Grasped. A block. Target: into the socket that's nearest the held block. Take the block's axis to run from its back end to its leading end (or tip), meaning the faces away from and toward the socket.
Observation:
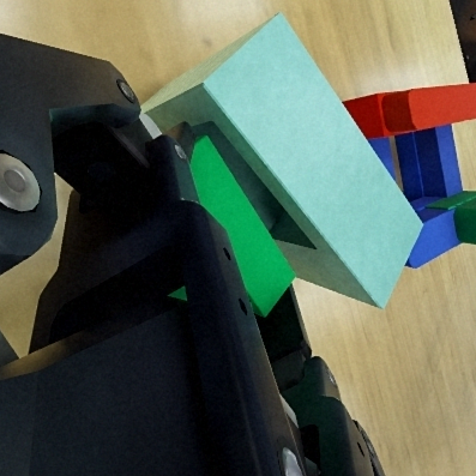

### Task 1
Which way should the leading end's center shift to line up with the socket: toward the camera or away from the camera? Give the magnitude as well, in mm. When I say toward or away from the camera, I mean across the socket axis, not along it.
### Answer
1.9 mm away

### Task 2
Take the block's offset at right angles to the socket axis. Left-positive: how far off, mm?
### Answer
-0.7 mm

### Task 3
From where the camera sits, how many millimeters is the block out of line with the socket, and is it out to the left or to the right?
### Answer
0.7 mm, to the right

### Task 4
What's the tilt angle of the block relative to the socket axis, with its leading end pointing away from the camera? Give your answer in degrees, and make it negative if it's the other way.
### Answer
6

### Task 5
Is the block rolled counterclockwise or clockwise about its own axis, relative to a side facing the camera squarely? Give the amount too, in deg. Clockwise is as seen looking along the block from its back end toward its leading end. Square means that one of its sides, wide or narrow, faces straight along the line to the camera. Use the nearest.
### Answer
24 deg clockwise

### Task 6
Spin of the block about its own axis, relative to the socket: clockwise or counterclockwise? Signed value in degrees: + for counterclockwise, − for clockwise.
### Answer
0

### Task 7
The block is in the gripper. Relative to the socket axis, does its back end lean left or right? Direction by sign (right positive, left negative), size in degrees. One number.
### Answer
-6

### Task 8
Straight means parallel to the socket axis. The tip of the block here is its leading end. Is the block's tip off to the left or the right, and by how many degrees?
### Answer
The right, 6°

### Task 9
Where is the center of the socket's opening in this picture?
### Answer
[243, 188]

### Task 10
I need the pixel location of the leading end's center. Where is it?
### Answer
[230, 207]

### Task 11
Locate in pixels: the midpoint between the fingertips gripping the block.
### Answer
[216, 212]

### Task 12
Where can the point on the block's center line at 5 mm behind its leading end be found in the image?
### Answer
[221, 216]

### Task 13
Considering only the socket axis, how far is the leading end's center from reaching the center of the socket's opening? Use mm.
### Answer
10.3 mm

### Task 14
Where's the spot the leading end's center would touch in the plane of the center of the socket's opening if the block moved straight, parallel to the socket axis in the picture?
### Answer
[245, 188]

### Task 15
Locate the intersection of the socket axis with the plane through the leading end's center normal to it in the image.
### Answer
[227, 207]

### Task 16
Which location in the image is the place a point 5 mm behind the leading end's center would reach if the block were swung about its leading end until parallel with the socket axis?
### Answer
[222, 217]
